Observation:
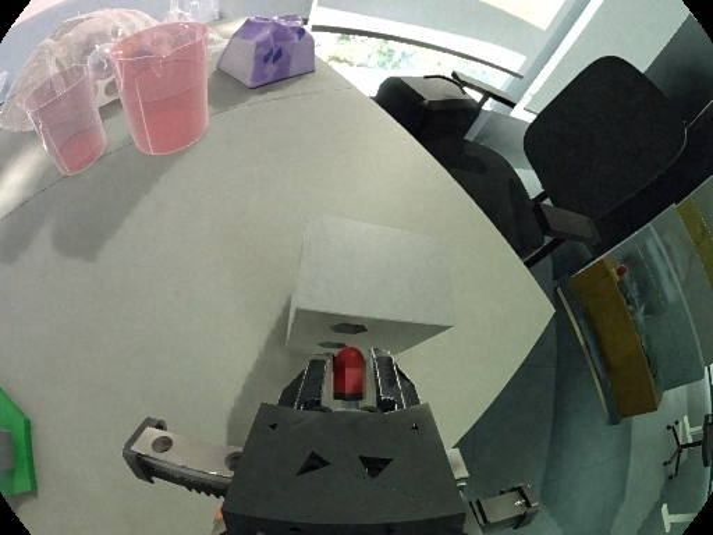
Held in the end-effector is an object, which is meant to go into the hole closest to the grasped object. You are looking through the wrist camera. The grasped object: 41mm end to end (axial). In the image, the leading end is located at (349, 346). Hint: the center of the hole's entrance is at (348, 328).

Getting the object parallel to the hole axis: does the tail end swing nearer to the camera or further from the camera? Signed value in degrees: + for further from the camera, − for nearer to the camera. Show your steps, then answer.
If it were straight, the object would be seen about 77° from end-on
It's seen about 86° from end-on
Its tail end leans 86 - 77 = 9° further from the camera, so its leading end points nearer to the camera
So: -9

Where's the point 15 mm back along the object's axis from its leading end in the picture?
(349, 378)

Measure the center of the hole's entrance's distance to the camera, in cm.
13.6 cm

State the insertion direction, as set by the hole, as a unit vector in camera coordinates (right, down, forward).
[0.03, -0.88, 0.47]

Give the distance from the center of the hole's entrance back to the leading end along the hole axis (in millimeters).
7.5

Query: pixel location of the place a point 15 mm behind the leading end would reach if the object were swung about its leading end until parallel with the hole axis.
(348, 377)

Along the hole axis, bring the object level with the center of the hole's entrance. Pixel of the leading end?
(350, 331)
